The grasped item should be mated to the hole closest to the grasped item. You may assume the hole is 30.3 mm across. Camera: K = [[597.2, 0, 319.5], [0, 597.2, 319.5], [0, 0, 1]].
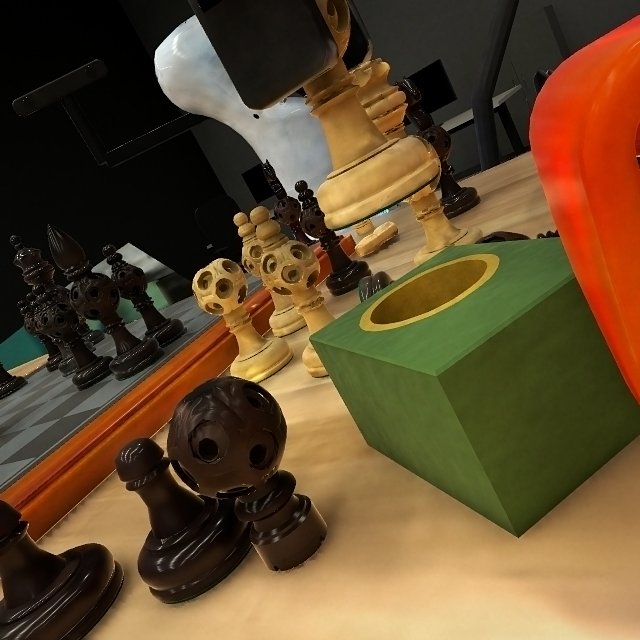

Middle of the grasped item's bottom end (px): x=383, y=202
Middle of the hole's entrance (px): x=427, y=290
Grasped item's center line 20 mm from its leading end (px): x=344, y=123
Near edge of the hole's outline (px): x=435, y=308
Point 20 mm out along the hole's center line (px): x=390, y=216
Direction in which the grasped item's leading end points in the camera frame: [0.47, 0.85, 0.23]
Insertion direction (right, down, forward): [0.47, 0.85, 0.24]
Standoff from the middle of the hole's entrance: 23 mm
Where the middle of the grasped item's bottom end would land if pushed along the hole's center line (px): x=425, y=287
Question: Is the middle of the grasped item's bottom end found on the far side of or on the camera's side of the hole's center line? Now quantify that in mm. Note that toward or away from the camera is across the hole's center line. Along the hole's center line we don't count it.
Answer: 4 mm to the far side
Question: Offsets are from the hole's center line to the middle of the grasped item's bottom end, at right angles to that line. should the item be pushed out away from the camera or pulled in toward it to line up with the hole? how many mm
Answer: pulled in toward the camera, 4 mm
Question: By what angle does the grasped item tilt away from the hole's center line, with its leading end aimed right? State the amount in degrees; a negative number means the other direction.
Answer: 0.3
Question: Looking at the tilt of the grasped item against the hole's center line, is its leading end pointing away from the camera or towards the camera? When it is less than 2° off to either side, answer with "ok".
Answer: ok
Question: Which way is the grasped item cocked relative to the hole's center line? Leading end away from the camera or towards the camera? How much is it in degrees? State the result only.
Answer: 0.2° towards
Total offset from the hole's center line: 4 mm
